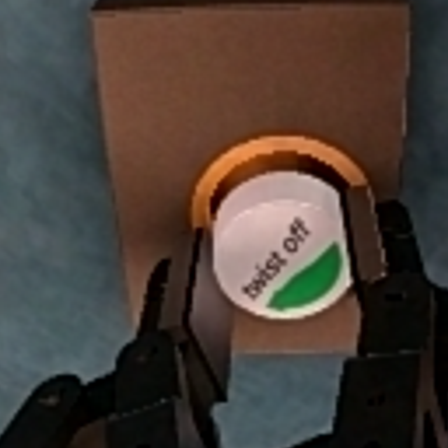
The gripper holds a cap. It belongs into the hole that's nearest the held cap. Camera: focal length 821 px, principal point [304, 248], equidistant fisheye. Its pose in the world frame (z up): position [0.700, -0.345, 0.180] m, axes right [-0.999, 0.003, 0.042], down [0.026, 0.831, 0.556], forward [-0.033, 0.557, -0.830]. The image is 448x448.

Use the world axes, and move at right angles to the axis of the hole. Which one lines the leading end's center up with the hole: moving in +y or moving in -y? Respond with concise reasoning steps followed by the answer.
Move right ≈ -0.1 mm, along [-1.00, -0.02, 0.00]
Move away from the camera ≈ -2.1 mm, along [-0.02, 1.00, 0.00]
y: -0.1 × -0.02 + -2.1 × 1.0 = -2.1 mm
Answer: -y
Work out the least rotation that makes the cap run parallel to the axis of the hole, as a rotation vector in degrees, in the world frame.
[1, 0, 0]
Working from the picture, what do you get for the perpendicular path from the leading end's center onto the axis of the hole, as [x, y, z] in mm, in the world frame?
[0.1, -2.1, 0.0]
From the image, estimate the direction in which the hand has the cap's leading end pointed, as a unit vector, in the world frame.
[-0.01, -0.01, -1.00]
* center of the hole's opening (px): [283, 218]
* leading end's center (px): [284, 233]
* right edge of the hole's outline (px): [358, 216]
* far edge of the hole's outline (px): [285, 280]
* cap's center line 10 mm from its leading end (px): [284, 258]
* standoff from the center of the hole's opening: 3.2 mm
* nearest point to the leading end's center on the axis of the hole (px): [283, 226]
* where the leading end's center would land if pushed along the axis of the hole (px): [283, 226]
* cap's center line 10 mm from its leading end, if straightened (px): [285, 257]
